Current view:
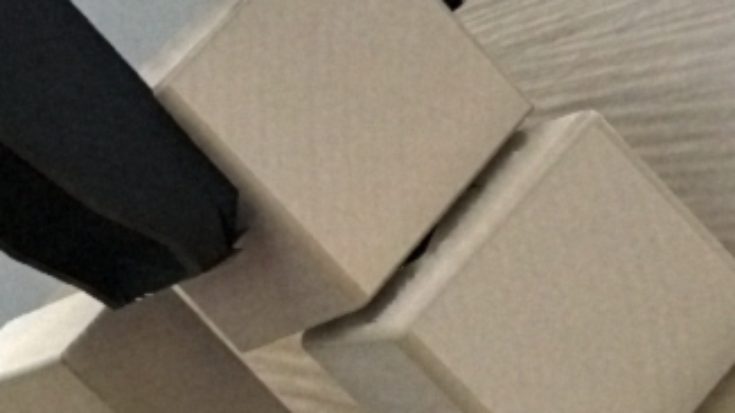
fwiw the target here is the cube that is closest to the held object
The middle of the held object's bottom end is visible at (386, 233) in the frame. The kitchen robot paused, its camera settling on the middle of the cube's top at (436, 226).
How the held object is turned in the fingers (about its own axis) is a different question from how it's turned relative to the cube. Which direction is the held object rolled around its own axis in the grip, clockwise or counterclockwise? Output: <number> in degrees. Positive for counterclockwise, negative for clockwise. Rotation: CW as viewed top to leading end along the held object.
0
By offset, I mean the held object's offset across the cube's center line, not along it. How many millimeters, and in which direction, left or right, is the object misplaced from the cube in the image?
4.3 mm, left
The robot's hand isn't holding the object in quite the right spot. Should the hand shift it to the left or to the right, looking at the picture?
It should shift it to the right.
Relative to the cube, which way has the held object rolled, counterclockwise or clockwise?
Counterclockwise
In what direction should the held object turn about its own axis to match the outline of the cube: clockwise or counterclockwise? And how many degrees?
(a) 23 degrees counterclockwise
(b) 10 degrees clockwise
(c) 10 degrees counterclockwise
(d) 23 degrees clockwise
b
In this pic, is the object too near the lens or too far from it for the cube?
Too far
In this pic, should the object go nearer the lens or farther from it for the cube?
Nearer
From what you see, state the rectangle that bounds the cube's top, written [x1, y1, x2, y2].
[291, 101, 594, 341]
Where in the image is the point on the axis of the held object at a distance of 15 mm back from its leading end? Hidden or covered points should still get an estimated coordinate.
(290, 131)
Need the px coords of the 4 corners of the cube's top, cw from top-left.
(477, 136), (594, 101), (388, 331), (291, 341)
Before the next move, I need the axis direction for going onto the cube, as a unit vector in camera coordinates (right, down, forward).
[0.69, 0.70, 0.18]
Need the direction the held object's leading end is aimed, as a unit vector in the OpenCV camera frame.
[0.68, 0.71, 0.17]
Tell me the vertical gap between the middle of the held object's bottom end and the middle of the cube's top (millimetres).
1.4 mm
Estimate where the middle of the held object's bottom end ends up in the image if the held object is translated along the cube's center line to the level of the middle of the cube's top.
(395, 243)
